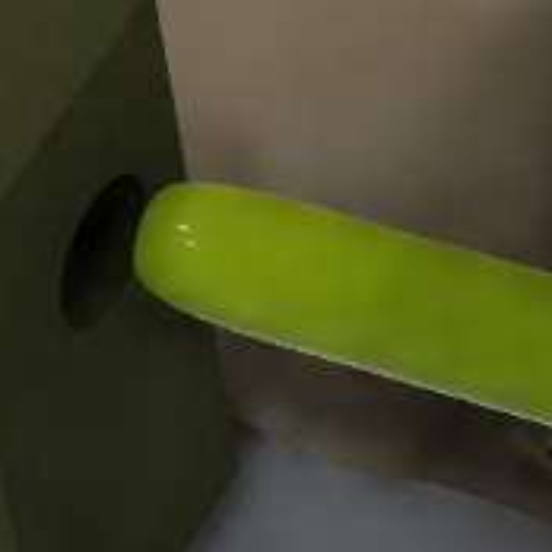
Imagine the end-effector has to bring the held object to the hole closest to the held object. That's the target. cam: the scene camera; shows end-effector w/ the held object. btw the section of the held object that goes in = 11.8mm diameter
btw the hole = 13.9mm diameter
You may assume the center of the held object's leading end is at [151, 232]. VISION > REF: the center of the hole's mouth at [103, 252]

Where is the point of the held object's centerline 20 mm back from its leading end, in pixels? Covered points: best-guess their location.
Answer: [371, 296]
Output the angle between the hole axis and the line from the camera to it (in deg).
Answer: 66
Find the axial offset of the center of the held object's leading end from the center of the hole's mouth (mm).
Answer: 5.1
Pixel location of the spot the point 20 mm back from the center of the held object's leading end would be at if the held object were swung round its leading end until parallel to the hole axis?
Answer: [362, 313]
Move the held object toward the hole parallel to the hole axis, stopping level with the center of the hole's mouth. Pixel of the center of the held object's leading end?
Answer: [99, 213]
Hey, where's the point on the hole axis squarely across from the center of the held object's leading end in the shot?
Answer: [155, 272]
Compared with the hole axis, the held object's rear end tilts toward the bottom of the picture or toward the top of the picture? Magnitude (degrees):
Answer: 5° up
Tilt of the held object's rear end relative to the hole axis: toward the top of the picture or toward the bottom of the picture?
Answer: up
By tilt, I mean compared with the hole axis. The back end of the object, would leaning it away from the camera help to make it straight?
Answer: No
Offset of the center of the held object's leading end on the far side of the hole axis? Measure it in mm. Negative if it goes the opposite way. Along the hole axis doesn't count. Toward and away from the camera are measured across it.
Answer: -3.8
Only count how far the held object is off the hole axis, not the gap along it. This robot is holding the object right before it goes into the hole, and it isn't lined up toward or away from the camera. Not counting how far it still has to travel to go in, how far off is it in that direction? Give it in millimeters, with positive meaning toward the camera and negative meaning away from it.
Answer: +3.8 mm
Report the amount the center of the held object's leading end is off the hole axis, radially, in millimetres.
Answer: 4.8
